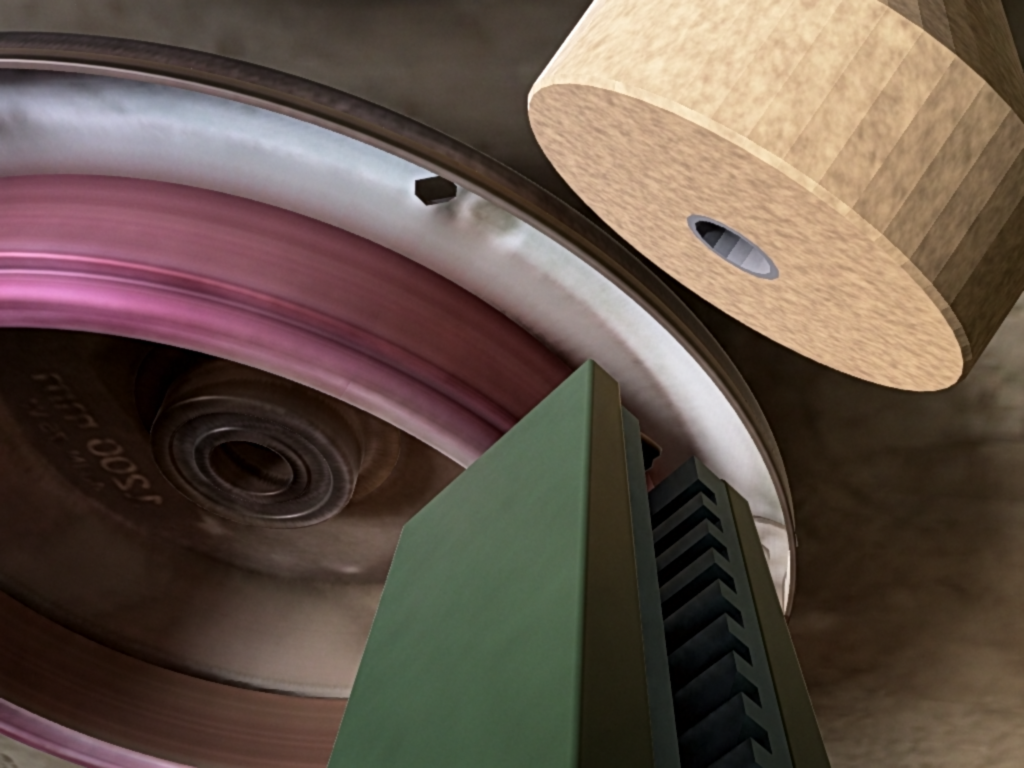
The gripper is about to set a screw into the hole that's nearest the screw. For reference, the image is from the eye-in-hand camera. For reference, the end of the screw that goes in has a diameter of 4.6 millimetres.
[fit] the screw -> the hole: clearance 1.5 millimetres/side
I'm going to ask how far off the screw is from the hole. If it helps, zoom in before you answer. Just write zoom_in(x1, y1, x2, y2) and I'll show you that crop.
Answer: zoom_in(480, 110, 890, 520)
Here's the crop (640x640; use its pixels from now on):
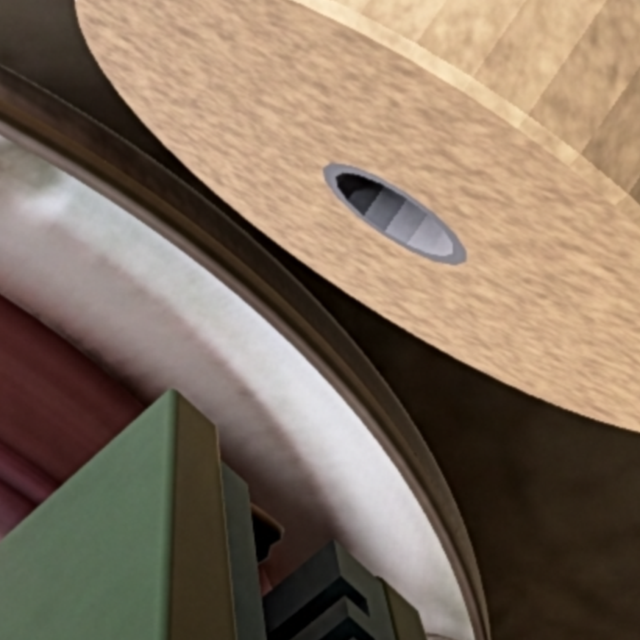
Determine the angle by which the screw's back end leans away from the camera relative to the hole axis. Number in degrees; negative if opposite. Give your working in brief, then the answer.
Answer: If it were straight, the screw would be seen about 84° from end-on
It's seen about 86° from end-on
Its back end leans 86 - 84 = 2° away from the camera, so its leading end points toward the camera
Answer: +2
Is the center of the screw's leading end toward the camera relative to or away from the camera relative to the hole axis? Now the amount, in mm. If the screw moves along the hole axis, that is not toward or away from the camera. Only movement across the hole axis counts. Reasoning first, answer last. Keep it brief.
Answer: Leading end at (253, 507), hole at (393, 214)
Gap along the axis ≈ 17.7 mm
Pushed straight in, it lands at (428, 252)
Its miss has a component of 12.3 px away from the camera
Scale that way ≈ 5.0 px/mm
Offset = 12.3 / 5.0 = 2.5 mm
Answer: away, 2.5 mm
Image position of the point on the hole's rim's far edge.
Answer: (383, 231)
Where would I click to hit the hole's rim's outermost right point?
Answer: (452, 253)
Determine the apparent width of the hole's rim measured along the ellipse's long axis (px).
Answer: 137 px
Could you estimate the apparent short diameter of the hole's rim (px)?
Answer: 39 px
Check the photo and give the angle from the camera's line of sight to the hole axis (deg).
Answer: 74°
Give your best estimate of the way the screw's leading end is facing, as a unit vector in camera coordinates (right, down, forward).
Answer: [0.59, -0.81, 0.03]
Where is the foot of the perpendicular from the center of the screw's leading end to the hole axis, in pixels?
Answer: (214, 474)
